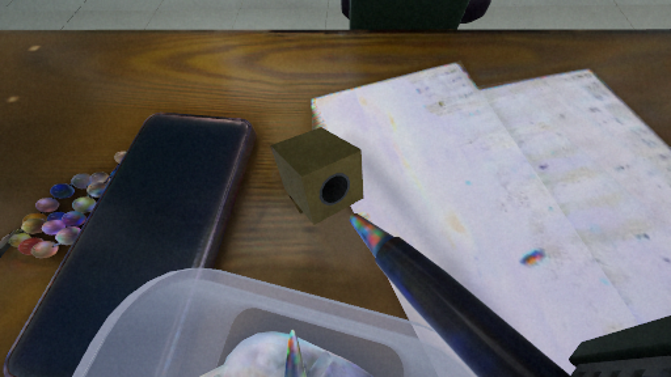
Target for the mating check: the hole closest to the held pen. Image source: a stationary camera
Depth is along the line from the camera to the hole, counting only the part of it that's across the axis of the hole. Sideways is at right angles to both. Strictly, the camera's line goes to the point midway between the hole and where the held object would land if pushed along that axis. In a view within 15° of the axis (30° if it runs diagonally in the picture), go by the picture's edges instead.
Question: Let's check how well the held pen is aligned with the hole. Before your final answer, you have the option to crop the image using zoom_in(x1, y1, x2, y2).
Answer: zoom_in(270, 160, 430, 320)
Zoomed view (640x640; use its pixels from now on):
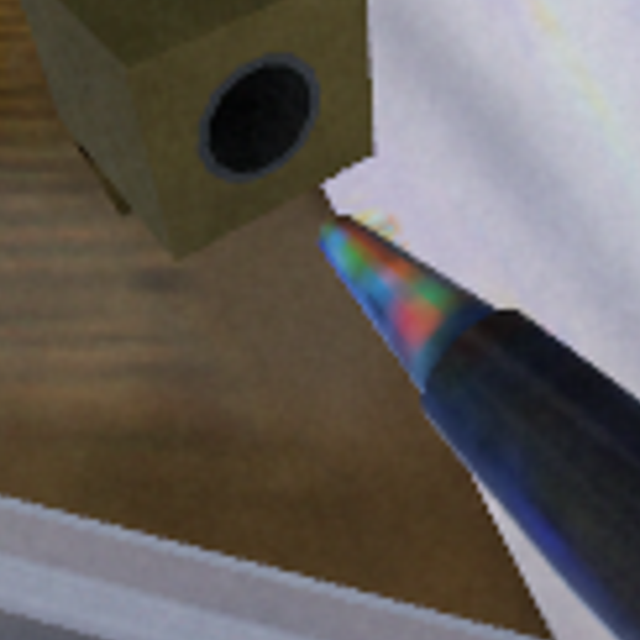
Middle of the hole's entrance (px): (260, 120)
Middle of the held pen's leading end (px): (325, 222)
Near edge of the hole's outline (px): (227, 88)
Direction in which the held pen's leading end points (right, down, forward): [-0.54, -0.48, 0.69]
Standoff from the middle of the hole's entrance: 11.2 mm
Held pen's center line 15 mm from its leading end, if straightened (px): (442, 332)
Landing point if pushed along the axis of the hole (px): (256, 157)
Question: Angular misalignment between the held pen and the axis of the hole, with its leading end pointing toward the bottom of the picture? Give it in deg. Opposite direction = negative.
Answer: -0.1
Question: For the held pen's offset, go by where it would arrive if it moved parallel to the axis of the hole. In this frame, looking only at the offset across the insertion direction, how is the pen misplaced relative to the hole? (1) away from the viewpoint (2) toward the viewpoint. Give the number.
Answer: 1
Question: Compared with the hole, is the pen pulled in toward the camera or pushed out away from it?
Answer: Pushed out
